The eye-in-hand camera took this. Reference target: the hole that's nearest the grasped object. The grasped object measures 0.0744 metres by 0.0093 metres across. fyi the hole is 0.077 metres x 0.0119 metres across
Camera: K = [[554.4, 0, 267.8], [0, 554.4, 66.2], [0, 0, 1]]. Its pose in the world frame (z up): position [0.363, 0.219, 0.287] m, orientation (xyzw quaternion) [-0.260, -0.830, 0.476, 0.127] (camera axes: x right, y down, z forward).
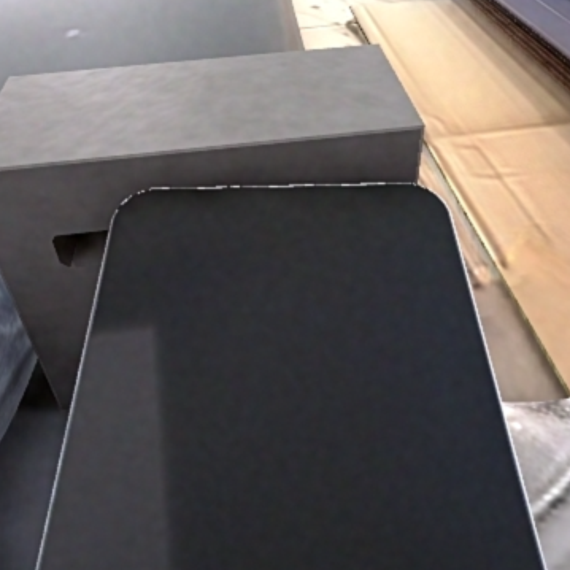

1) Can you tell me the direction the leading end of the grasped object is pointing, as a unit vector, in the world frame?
[-0.54, -0.81, 0.24]
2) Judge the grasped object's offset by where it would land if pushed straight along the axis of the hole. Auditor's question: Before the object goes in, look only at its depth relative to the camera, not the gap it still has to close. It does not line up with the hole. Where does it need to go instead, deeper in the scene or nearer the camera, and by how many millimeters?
Deeper in the scene, 16.1 mm
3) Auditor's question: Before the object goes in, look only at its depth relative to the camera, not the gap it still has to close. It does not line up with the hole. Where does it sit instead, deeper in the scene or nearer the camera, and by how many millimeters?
Nearer the camera, 16.1 mm
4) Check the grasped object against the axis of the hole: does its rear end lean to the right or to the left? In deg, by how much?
left, 6 degrees
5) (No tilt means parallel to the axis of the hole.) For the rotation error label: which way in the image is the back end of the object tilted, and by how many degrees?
Left, 6°
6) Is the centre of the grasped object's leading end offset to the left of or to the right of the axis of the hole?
right
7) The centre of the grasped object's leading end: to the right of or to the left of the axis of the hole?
right
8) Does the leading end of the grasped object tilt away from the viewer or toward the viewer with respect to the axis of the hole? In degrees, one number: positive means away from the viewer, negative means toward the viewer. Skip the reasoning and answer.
-14
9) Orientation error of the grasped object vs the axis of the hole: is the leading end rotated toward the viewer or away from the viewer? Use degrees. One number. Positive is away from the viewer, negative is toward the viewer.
-14
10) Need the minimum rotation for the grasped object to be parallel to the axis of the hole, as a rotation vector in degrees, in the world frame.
[12, -6, 6]
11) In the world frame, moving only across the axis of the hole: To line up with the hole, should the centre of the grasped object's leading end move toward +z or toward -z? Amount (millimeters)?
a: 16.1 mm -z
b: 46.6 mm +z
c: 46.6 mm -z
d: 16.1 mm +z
a
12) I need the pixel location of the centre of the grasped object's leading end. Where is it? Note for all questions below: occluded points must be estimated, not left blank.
(279, 193)
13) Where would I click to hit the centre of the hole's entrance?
(211, 235)
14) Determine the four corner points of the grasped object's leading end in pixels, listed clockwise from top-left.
(133, 185), (426, 179), (420, 200), (141, 206)
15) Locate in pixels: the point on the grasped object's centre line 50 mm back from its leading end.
(285, 449)
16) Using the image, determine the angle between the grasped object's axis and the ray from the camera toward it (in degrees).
58 degrees
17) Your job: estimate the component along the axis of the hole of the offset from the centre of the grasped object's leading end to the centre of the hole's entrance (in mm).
4.0 mm
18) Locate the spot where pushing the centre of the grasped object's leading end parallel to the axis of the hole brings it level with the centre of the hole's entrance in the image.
(277, 181)
